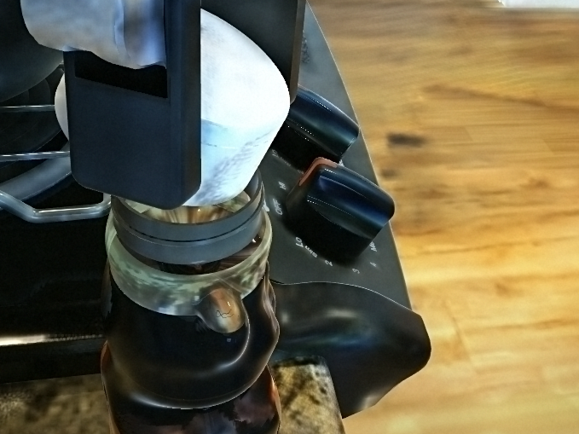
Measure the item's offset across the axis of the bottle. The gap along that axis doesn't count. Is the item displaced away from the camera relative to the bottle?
No
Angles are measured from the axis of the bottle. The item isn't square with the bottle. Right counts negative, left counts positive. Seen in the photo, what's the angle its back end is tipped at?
-24°
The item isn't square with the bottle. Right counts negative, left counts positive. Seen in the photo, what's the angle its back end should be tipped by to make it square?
24°
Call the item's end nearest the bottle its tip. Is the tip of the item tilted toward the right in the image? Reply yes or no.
no
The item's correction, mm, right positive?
5.9 mm
